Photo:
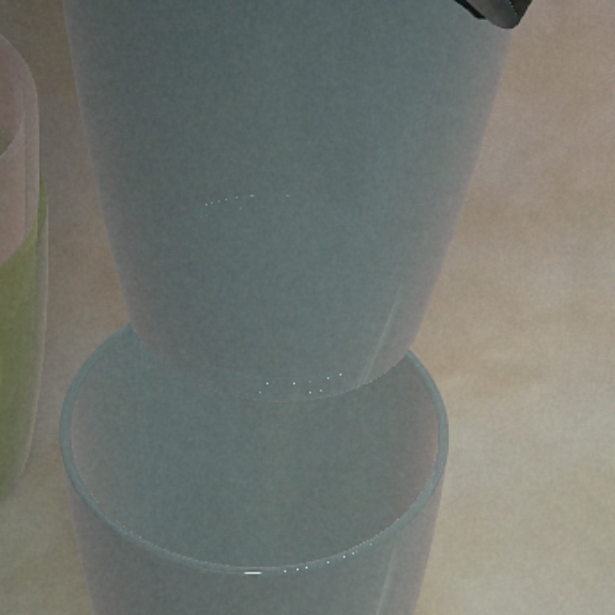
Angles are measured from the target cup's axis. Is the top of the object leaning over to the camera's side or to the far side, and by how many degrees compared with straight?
To the far side, 2 degrees.
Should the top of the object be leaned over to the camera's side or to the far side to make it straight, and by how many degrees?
To the camera's side, 2 degrees.
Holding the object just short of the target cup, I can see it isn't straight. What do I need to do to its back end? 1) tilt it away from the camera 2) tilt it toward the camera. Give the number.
2
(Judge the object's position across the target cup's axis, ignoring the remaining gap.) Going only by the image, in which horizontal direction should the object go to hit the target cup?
Leftward
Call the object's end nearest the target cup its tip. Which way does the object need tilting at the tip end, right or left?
Right
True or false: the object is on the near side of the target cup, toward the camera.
False
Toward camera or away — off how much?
2.5 mm away from the camera.
